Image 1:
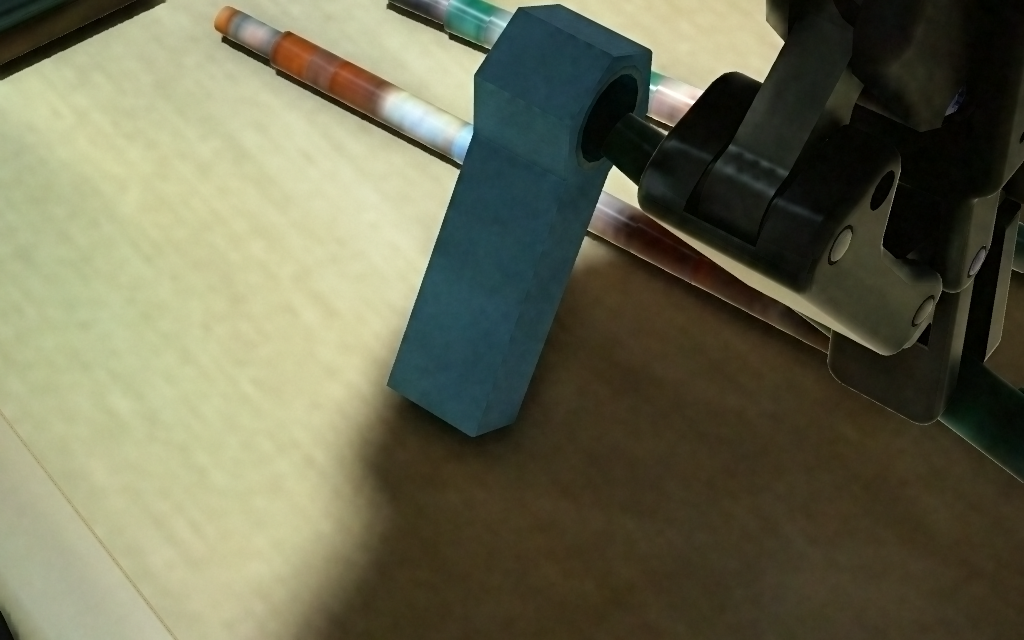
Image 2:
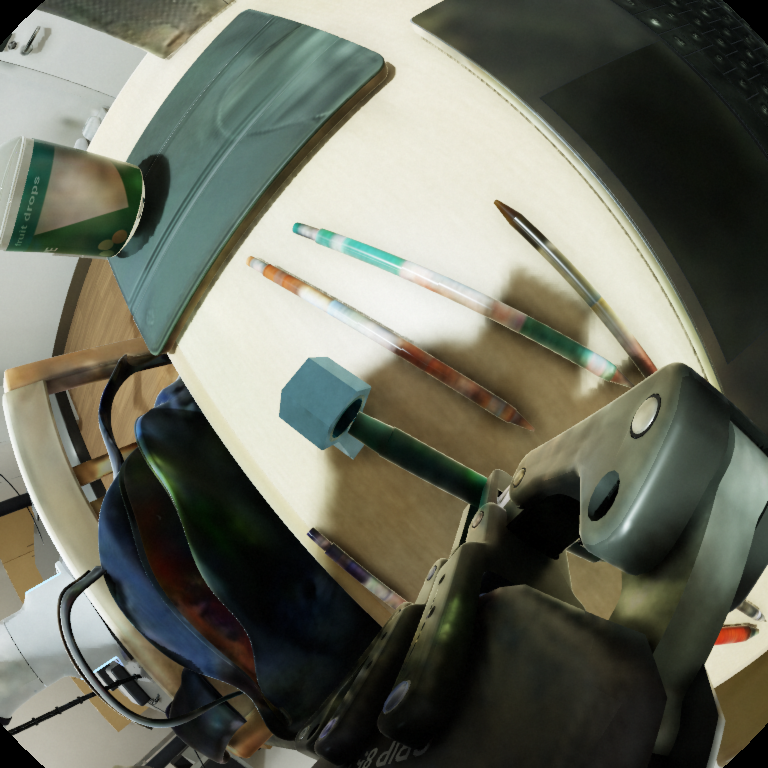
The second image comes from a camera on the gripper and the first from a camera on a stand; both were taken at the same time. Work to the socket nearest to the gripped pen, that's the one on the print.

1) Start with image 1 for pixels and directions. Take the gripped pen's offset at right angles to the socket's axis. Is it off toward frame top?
No

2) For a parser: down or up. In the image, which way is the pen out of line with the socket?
down

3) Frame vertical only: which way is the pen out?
Toward the bottom

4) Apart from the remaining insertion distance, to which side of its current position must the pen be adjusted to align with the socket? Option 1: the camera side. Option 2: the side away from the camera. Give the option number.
1

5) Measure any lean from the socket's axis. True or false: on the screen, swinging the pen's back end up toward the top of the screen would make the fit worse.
False

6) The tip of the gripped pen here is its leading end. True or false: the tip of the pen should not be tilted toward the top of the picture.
True

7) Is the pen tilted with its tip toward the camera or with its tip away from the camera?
It's tilted 11° with its tip toward the camera.

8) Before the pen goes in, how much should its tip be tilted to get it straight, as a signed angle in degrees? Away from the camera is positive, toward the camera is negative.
+11°
